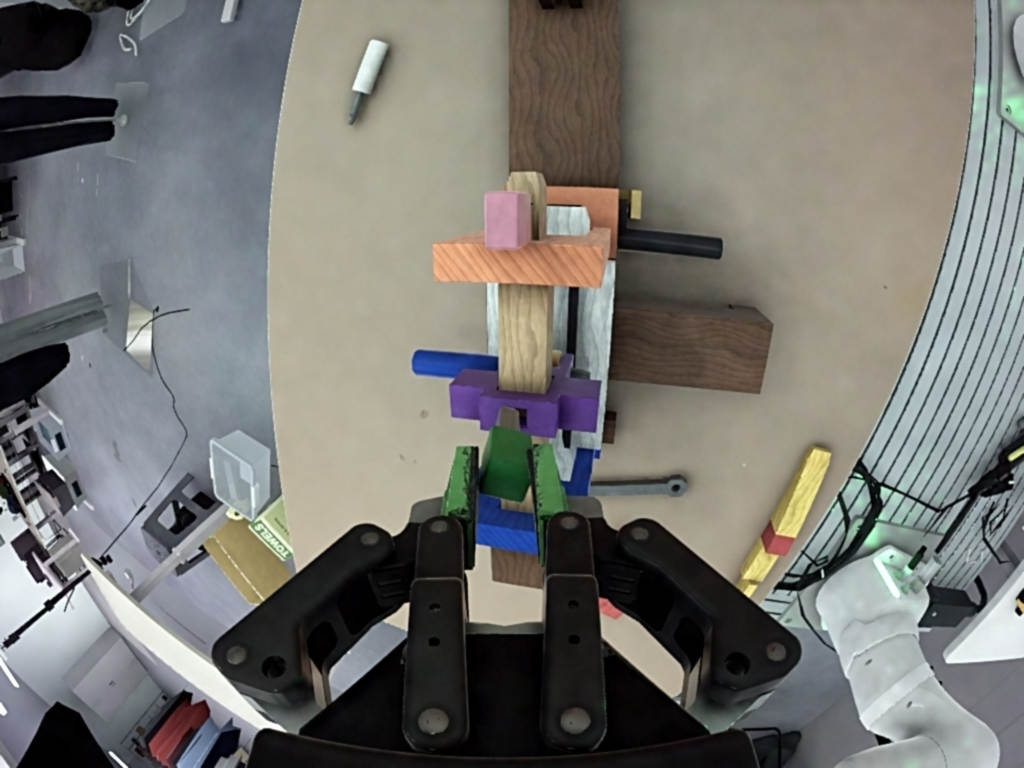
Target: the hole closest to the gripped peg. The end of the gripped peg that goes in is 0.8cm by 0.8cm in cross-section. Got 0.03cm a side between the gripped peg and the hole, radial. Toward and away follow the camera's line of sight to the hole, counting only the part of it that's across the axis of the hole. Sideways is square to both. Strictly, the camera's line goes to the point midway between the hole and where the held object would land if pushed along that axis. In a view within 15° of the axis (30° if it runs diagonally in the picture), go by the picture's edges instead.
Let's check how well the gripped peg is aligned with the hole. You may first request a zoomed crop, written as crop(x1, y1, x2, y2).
crop(470, 360, 570, 460)
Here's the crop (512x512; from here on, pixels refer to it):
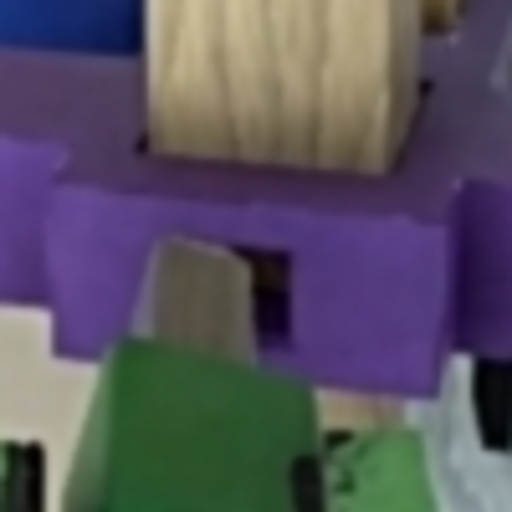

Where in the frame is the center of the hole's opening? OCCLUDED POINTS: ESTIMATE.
(241, 294)

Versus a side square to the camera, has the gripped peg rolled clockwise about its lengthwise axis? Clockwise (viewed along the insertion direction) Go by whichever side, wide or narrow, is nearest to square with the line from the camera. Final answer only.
Yes

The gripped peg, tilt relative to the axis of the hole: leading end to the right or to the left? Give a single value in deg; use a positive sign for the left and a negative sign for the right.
12.6

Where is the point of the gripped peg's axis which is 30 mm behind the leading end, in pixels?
(189, 453)

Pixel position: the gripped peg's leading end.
(190, 266)

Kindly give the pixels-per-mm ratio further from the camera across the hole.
9.7

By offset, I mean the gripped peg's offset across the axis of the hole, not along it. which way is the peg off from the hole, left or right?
left

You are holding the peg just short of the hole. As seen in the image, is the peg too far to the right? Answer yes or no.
No

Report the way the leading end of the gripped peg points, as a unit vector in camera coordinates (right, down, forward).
[-0.01, -0.40, 0.92]

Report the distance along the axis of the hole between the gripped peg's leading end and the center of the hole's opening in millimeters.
9.4 mm

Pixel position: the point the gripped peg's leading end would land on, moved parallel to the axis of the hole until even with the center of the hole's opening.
(216, 218)

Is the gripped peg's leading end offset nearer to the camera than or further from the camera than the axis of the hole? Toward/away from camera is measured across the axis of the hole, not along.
Nearer

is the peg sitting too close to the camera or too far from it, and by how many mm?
too close to the camera, 5.6 mm

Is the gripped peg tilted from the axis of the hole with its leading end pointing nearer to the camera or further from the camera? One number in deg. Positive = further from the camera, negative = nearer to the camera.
6.1

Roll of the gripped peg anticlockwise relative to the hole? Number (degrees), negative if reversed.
-16.7
